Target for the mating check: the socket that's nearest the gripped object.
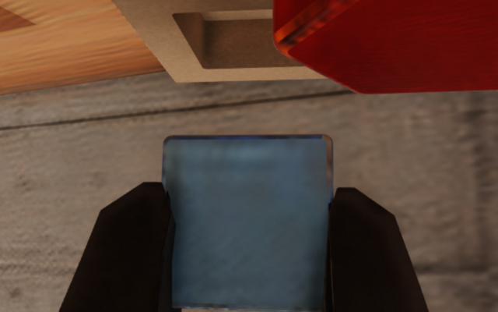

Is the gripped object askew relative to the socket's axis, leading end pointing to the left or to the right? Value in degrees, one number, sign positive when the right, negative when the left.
+0.8

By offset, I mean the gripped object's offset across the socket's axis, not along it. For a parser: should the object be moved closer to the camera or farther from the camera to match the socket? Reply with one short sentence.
It should be moved farther from the camera.

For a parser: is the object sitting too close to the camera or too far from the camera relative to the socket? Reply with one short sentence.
It is too close to the camera.

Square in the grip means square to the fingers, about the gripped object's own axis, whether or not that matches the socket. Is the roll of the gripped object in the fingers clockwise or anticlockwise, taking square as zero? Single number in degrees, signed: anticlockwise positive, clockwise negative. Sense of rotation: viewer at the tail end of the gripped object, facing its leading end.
+6.4

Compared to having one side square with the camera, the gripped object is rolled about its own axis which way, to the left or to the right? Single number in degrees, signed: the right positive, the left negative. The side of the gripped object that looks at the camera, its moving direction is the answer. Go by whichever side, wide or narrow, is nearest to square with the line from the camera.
-7.8

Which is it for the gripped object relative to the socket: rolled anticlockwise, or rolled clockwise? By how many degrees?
Anticlockwise, 2.1 degrees

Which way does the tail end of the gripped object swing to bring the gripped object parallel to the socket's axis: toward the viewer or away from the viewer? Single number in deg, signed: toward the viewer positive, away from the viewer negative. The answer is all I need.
+1.4

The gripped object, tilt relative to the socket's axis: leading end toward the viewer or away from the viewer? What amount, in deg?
Toward, 1.4 degrees

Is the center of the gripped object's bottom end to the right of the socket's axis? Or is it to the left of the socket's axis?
Left

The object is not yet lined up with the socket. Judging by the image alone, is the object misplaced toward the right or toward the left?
Toward the left
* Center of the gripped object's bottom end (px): (256, 147)
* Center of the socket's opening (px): (265, 42)
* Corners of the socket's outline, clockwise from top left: (170, 13), (349, 6), (340, 65), (203, 69)
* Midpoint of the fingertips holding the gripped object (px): (250, 215)
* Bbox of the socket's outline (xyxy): [170, 6, 349, 69]
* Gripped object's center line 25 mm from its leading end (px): (254, 278)
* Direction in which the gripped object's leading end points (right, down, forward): [0.02, -0.99, 0.15]
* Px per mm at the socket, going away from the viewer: 1.6
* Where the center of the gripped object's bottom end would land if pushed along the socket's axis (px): (257, 20)
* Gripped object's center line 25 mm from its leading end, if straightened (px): (256, 278)
